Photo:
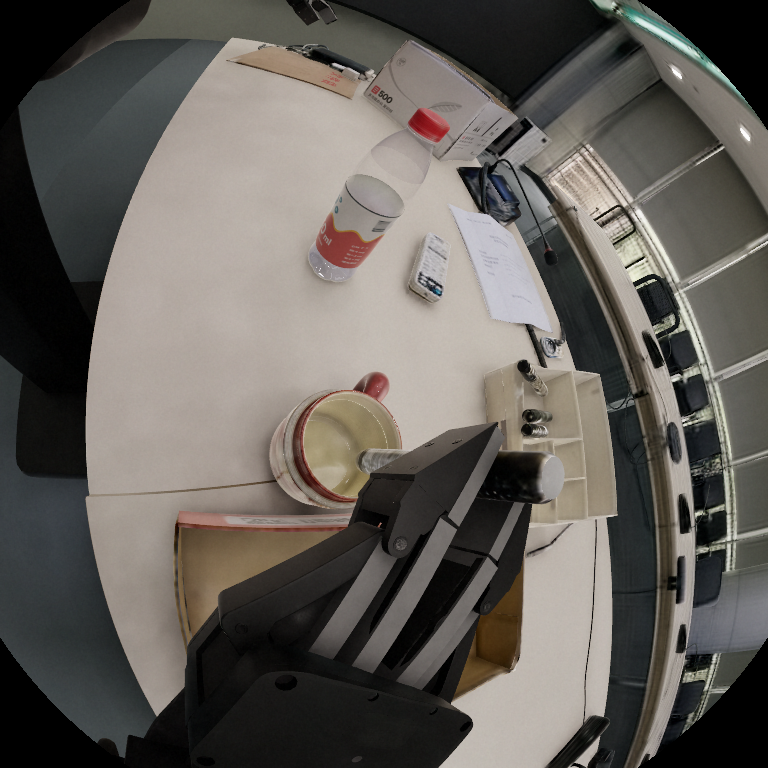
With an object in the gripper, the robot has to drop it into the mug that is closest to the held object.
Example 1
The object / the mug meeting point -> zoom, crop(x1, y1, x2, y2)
crop(190, 330, 450, 590)
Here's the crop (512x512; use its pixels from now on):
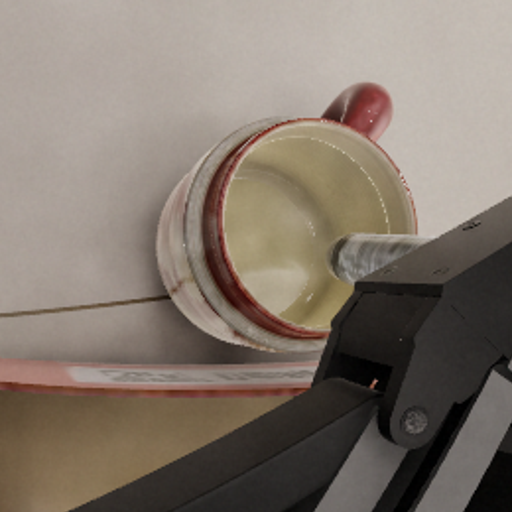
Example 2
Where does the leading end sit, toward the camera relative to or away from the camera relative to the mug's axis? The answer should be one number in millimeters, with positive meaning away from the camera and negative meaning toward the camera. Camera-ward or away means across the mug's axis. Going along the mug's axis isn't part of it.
2.1
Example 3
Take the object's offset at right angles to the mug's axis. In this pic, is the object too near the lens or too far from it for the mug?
Too far
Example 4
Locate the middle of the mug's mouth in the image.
(325, 224)
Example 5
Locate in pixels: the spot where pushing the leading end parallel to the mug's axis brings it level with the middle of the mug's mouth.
(341, 258)
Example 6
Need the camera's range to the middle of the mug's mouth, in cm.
22.0 cm
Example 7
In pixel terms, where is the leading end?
(344, 257)
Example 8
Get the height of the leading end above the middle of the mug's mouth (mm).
2.5 mm
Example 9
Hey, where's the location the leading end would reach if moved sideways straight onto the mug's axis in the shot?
(328, 223)
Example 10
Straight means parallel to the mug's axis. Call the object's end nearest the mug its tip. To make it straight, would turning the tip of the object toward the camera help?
Yes
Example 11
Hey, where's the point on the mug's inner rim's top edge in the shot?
(296, 125)
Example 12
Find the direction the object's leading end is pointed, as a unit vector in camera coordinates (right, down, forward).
[-0.44, 0.17, 0.88]
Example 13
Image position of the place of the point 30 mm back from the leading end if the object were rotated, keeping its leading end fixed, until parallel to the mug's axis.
(387, 247)
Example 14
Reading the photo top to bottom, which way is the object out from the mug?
Toward the bottom
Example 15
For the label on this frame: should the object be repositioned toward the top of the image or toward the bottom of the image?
Top
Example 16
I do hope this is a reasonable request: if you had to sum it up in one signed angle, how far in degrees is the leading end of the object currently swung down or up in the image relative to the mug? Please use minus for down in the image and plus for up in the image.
+8°
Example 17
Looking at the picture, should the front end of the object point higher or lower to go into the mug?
lower
